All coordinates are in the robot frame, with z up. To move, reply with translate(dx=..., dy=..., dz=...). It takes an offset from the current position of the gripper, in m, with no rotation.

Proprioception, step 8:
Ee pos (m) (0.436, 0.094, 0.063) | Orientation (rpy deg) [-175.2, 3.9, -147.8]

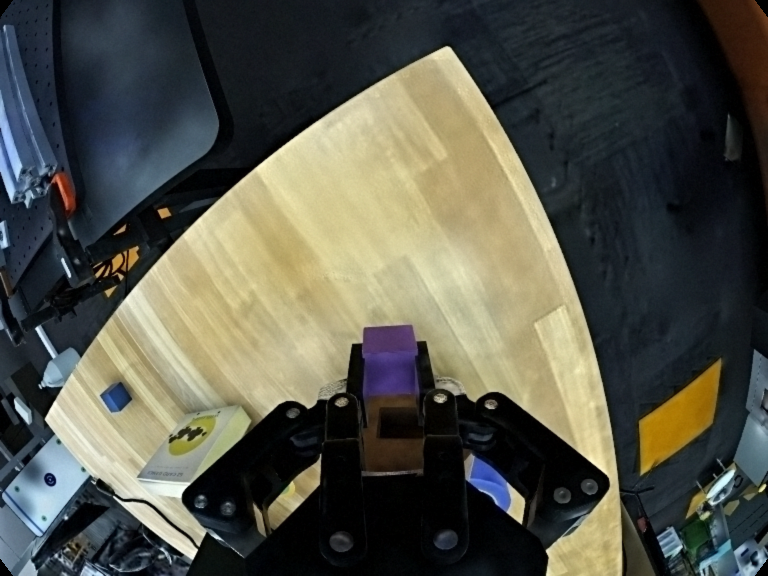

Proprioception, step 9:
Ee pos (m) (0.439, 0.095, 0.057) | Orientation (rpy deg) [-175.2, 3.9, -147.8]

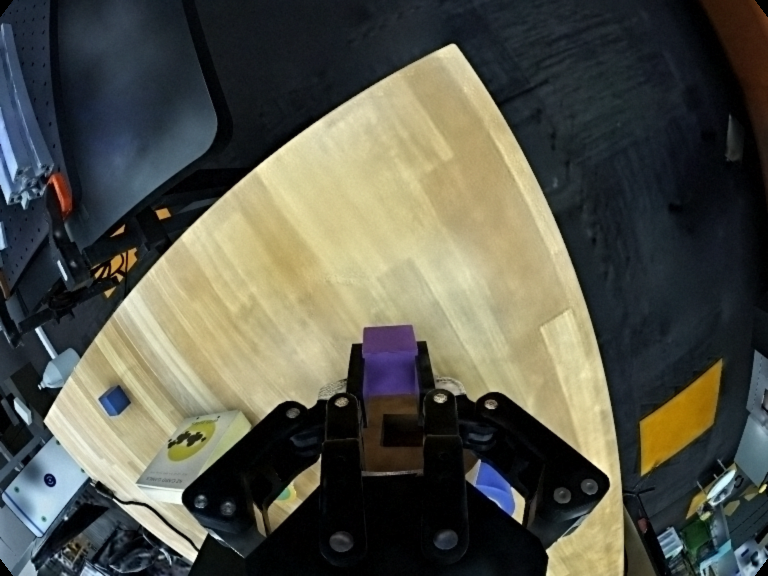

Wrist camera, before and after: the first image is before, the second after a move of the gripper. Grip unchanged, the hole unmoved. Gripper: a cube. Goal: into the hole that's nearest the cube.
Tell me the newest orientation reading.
[-175.2, 3.9, -147.8]
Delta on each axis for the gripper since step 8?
(0.003, 0.001, -0.006)
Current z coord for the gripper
0.057 m
